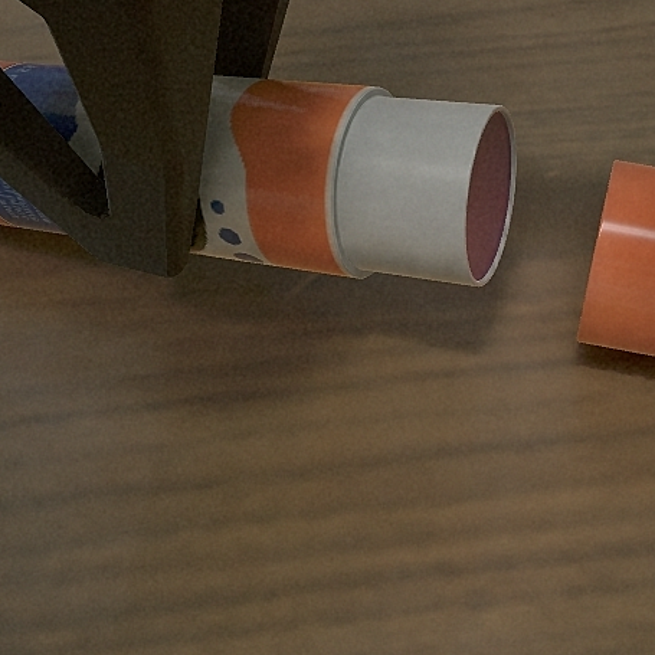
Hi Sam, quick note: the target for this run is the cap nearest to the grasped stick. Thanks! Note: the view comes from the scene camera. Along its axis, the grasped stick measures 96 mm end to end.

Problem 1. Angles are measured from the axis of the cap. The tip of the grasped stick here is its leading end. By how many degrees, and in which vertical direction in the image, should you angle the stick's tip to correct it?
3° down
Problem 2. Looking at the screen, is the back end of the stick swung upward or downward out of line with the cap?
downward
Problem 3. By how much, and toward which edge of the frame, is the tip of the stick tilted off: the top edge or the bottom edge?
3° toward the top edge
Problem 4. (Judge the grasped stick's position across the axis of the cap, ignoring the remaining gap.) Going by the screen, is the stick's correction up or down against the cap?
The correction is down on the screen.
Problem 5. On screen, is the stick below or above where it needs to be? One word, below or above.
above
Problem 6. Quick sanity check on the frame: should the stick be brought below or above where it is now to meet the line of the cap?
Below
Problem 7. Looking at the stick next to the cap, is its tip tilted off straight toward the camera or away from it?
Its tip is tilted off toward the camera.
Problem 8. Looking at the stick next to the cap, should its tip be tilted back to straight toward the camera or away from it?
Its tip should be tilted back away from the camera.
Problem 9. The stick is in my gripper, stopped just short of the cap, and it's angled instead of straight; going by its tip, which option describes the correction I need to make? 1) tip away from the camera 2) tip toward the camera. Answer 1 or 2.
1
